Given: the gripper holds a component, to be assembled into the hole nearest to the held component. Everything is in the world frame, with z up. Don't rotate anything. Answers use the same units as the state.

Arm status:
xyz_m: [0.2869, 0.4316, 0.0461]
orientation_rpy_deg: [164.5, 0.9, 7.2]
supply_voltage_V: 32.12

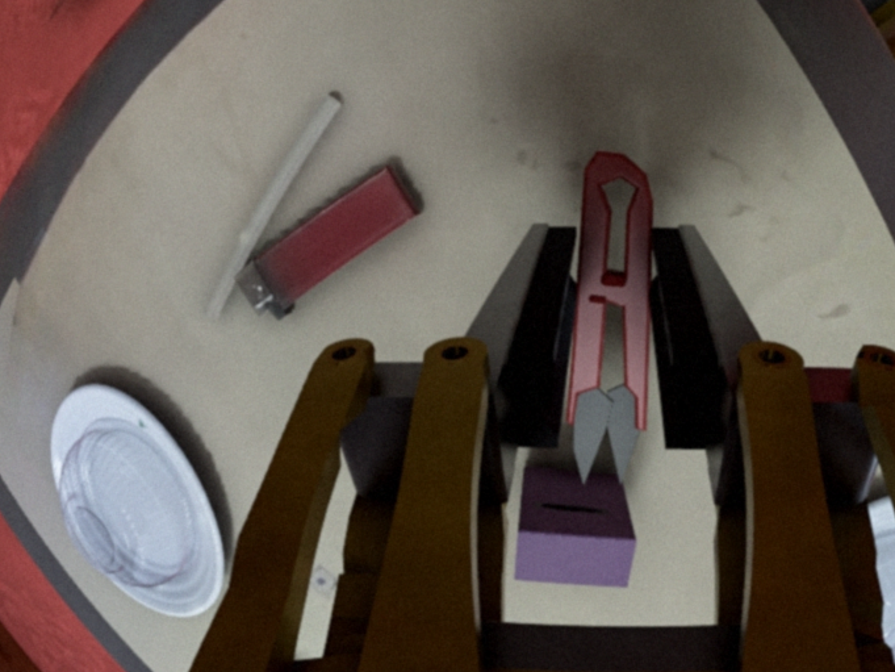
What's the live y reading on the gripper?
0.4316
